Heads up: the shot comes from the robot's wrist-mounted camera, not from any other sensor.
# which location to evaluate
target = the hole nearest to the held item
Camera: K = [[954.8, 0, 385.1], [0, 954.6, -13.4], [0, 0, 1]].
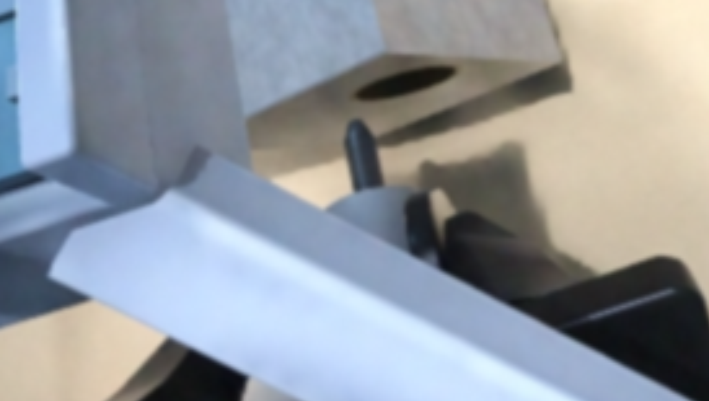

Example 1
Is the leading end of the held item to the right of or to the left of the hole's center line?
Left

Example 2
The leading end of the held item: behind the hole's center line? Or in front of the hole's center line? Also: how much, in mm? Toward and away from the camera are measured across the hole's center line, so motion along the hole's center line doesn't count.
Can't tell exactly from this view: somewhere between 11.0 mm in front and 0.0 mm. A closer look or another angle would help.

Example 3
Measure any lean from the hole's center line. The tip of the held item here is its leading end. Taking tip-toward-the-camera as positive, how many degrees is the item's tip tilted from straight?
-13 degrees

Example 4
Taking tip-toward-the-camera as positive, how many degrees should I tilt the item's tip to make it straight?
13 degrees

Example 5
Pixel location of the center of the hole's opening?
[405, 83]

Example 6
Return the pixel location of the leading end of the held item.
[355, 121]

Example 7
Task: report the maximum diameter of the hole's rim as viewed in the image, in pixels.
105

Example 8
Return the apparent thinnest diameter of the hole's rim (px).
22

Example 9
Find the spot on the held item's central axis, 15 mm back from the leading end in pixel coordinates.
[370, 194]

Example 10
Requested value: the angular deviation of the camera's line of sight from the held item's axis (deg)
66

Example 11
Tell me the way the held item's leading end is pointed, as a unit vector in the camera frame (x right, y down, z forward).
[-0.21, -0.83, 0.52]

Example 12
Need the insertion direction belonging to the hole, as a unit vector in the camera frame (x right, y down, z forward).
[-0.24, -0.92, 0.31]

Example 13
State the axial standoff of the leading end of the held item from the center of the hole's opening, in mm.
5.8

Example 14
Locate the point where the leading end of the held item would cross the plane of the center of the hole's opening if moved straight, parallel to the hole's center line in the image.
[348, 93]
